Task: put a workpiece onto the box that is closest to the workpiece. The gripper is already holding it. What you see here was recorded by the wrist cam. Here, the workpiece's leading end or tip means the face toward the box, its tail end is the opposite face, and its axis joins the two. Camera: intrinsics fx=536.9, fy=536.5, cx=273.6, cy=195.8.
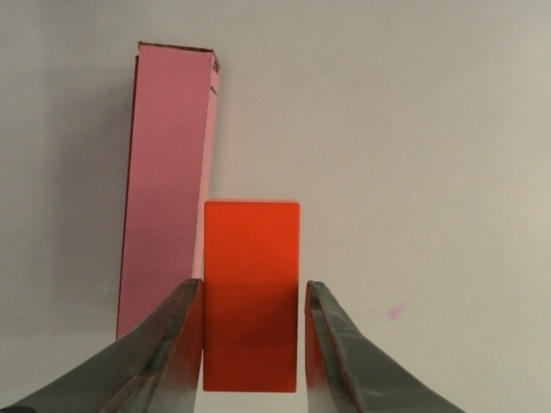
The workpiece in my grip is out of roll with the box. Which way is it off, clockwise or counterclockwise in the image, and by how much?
Counterclockwise, by 5.4°.
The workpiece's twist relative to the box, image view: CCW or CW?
CCW
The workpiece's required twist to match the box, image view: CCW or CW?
CW
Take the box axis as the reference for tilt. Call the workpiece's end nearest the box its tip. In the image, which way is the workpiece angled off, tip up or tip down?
Tip down
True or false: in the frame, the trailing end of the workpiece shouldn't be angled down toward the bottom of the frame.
False
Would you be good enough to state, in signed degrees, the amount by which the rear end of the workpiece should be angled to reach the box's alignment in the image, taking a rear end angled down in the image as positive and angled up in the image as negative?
+3.5°
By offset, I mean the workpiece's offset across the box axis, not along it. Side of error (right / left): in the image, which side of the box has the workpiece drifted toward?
Right
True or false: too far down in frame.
True
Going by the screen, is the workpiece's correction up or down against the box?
The correction is up on the screen.
